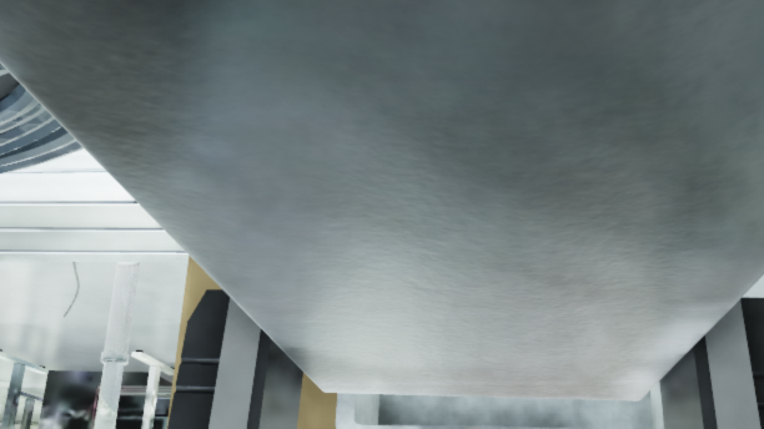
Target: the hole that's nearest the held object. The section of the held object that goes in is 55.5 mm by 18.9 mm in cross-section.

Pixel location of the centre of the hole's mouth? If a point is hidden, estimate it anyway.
(502, 371)

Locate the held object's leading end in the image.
(478, 343)

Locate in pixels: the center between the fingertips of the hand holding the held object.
(476, 295)

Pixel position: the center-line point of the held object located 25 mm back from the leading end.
(471, 303)

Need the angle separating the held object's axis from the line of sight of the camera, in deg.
14°

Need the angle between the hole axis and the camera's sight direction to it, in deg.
11°

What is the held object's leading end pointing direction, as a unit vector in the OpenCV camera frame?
[0.15, 0.39, 0.91]

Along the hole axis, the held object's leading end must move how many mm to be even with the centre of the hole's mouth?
Can't tell exactly when looking along the axis: roughly 9 to 26 mm. A look from the side would settle it.

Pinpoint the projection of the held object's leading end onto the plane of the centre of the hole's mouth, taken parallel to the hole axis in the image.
(486, 361)

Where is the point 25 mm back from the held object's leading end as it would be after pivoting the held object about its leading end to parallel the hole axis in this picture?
(460, 306)

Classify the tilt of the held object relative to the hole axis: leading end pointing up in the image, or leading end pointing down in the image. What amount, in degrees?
down, 1°

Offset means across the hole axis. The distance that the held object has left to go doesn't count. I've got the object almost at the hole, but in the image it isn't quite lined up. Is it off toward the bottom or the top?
top

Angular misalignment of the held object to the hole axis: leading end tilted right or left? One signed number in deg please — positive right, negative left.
-4

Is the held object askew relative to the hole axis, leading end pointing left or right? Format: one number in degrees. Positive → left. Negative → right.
4

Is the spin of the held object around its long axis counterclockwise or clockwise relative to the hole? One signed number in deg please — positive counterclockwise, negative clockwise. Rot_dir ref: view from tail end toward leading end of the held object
0

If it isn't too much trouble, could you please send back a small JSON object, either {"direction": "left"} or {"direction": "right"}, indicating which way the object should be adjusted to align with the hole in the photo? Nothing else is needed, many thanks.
{"direction": "right"}

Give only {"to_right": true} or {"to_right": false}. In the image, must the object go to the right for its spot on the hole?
{"to_right": true}
